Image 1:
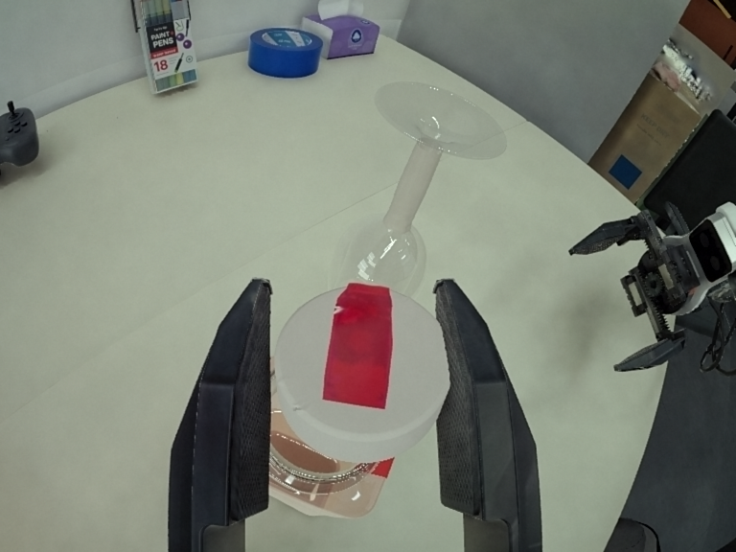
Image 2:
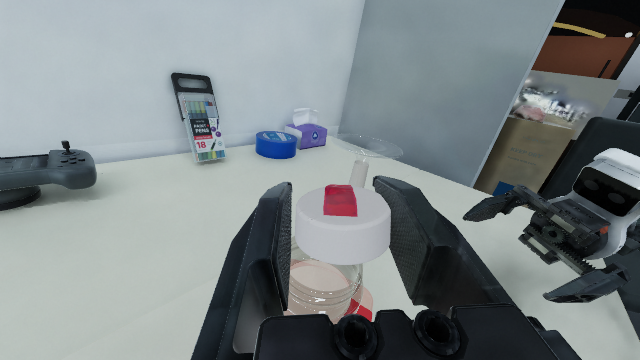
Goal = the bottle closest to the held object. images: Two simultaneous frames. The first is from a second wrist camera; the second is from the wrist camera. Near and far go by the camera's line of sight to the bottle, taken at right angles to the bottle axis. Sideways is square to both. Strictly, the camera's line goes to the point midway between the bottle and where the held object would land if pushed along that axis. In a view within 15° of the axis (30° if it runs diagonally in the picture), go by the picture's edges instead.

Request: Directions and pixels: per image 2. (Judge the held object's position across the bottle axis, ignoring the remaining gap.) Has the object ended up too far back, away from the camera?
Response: Yes
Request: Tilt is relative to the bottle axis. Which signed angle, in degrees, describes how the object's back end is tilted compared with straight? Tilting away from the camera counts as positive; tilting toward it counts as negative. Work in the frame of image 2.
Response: +2°
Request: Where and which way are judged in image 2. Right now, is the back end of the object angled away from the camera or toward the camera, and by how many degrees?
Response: Away from the camera, 2 degrees
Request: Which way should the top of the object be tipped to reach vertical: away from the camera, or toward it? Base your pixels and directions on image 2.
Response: toward
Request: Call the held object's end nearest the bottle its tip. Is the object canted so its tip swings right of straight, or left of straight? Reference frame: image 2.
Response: Right
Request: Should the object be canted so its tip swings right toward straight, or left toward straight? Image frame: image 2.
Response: Left
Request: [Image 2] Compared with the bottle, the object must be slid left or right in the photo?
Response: Left
